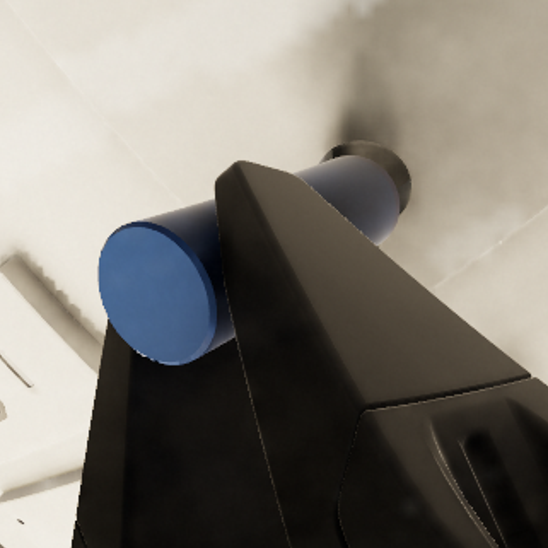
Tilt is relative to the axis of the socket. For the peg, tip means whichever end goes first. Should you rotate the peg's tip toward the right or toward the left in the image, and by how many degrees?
Toward the left, 18°
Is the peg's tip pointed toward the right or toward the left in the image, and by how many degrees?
Toward the right, 18°
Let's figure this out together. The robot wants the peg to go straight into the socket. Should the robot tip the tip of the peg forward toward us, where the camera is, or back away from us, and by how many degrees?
Forward toward us, 8 degrees.
